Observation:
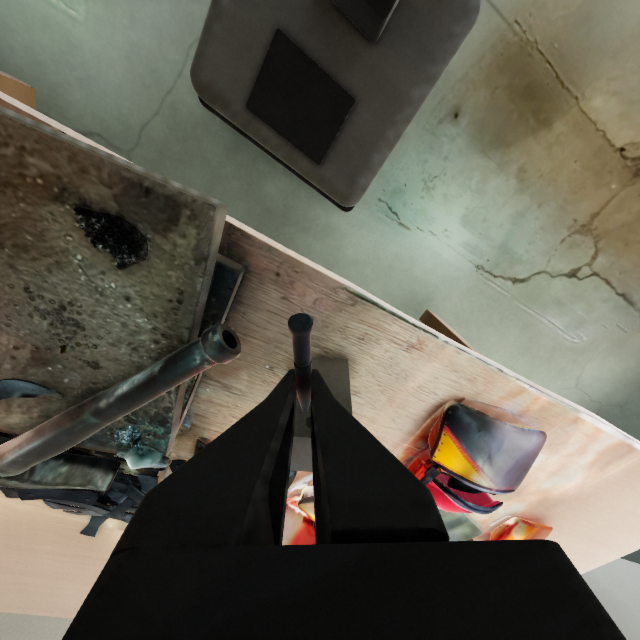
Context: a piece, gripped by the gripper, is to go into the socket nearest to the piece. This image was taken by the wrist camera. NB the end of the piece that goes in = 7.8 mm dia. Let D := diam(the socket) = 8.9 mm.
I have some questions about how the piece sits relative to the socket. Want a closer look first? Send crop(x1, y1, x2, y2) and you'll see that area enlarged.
crop(250, 360, 350, 460)
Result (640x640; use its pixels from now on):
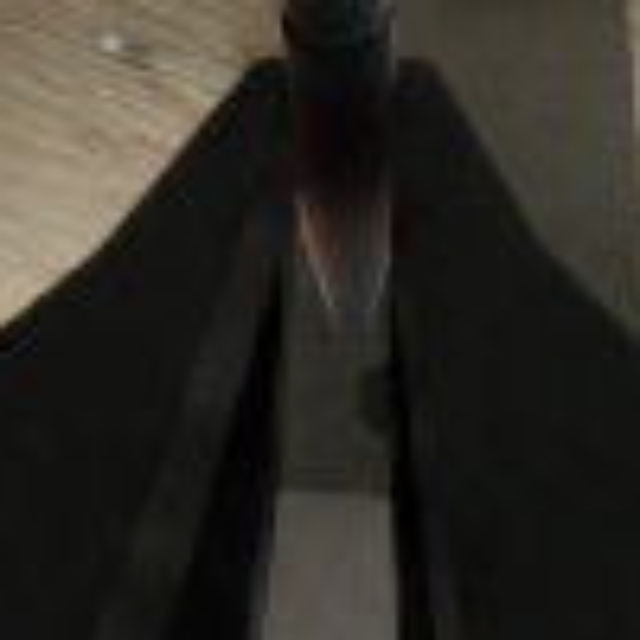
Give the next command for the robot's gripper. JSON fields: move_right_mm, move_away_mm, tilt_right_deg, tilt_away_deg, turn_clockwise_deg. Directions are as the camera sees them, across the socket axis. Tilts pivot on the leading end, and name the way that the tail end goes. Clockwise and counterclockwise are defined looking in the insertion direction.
{"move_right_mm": 4.3, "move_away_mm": 0.2, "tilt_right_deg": 1, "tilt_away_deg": 20, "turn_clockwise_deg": 0}
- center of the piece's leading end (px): [353, 326]
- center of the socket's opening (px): [398, 396]
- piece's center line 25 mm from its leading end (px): [347, 199]
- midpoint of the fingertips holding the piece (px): [343, 122]
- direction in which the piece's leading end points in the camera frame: [-0.02, 0.69, 0.72]
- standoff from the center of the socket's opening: 9.6 mm
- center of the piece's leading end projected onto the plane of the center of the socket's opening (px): [353, 398]
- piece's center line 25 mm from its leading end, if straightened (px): [353, 114]
